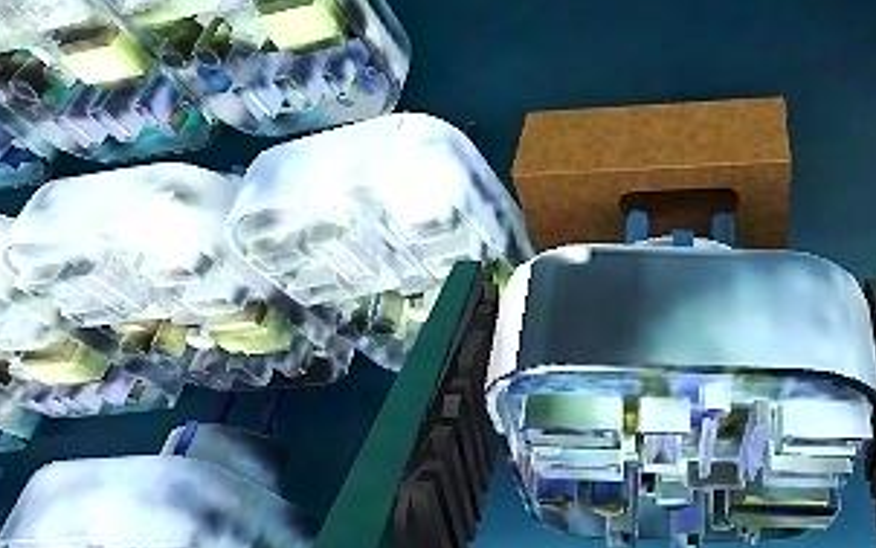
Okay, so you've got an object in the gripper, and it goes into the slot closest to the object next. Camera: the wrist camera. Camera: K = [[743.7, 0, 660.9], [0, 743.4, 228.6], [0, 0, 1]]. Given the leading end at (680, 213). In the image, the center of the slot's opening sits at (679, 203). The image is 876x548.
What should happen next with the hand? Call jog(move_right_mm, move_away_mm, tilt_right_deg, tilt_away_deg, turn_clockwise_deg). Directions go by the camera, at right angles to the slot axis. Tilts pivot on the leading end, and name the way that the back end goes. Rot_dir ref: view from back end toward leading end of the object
jog(-0.3, -2.2, -1, -7, -7)

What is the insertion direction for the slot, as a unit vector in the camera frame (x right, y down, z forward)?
[0.04, -0.71, 0.70]

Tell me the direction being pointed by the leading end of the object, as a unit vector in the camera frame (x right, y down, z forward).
[0.02, -0.79, 0.61]

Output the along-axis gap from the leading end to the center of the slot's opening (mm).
1

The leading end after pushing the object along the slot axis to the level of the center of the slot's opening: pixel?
(680, 210)

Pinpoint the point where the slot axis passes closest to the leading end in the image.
(679, 206)

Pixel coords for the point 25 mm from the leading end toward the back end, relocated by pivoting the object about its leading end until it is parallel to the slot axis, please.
(677, 301)
